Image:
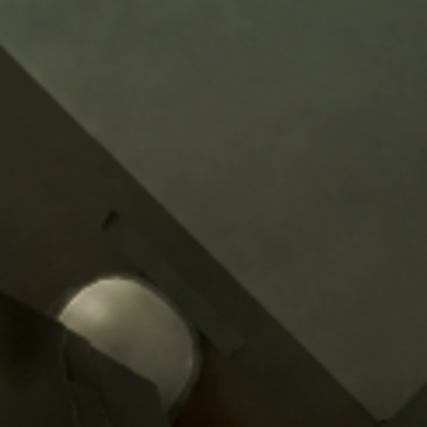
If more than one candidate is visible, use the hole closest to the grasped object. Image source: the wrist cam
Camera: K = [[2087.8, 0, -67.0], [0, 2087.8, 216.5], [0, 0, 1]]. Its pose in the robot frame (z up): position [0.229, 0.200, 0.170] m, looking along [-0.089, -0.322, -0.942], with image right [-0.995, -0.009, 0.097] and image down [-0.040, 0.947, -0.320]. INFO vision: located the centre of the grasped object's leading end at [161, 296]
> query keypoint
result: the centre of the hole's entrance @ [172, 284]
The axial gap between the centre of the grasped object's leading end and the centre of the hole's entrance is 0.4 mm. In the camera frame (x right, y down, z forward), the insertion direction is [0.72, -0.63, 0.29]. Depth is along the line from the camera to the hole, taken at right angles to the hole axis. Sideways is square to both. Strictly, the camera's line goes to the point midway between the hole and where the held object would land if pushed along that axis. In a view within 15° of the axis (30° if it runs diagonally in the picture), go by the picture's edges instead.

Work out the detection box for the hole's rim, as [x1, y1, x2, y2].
[100, 207, 247, 361]
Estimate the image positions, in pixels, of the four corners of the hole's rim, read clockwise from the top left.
[112, 207], [247, 343], [231, 361], [100, 229]
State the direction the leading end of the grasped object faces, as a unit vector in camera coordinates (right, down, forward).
[0.59, -0.75, 0.30]
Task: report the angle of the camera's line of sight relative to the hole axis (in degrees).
70°
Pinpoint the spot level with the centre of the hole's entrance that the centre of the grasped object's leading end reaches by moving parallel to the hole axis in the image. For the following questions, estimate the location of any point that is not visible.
[166, 291]
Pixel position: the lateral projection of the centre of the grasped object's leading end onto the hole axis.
[167, 289]
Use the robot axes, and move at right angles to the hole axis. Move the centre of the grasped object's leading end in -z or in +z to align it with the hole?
+z
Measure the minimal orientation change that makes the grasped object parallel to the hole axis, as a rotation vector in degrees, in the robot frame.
[0, 0, -10]
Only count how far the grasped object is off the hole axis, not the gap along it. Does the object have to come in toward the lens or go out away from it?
in
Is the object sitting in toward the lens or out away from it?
out
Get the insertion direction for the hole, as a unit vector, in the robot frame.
[-0.72, -0.70, 0.00]
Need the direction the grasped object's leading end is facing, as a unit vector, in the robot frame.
[-0.58, -0.81, 0.01]
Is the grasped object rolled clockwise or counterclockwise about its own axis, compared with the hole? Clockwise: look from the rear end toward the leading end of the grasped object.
Clockwise
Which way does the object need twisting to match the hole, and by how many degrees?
Counterclockwise, 8°
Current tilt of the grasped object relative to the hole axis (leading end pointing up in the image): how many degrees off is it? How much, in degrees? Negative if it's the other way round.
10
